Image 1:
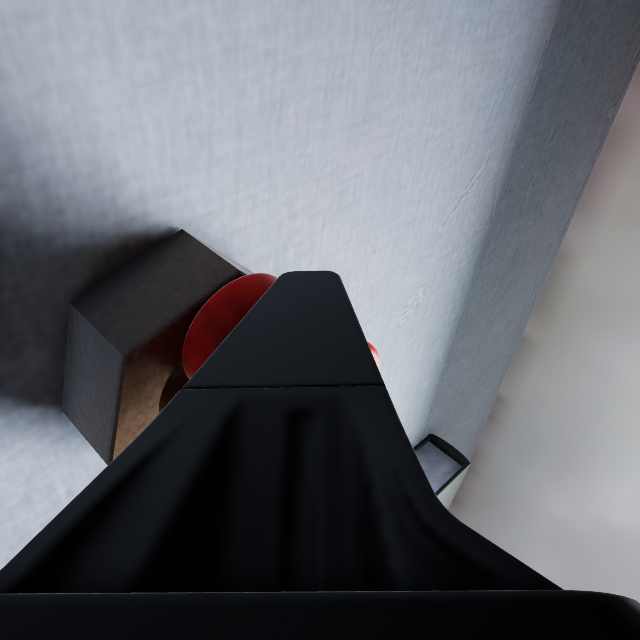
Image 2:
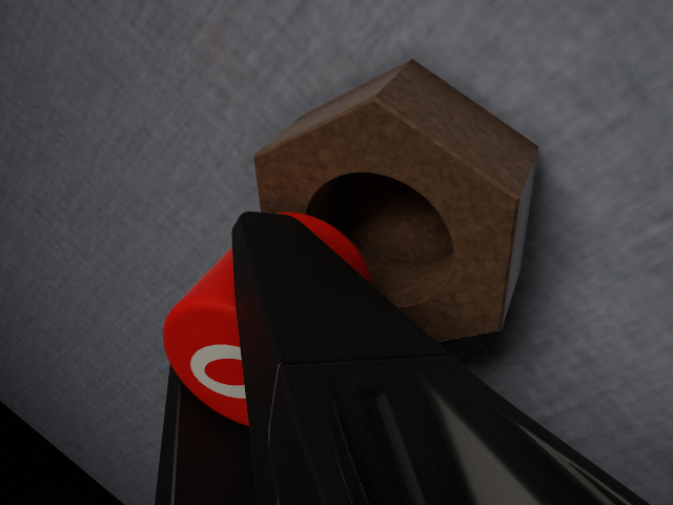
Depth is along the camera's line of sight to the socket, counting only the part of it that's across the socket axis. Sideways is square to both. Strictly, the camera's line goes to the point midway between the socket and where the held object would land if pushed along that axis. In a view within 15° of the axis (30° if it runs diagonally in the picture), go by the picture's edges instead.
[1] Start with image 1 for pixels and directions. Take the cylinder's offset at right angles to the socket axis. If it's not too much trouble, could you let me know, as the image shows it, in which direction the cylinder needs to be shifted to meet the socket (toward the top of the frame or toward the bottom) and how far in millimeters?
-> Toward the bottom of the frame, 11.5 mm
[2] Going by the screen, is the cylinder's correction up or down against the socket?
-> The correction is down on the screen.
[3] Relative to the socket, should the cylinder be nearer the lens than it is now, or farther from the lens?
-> Farther
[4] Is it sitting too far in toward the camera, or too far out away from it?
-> Too far in toward the camera
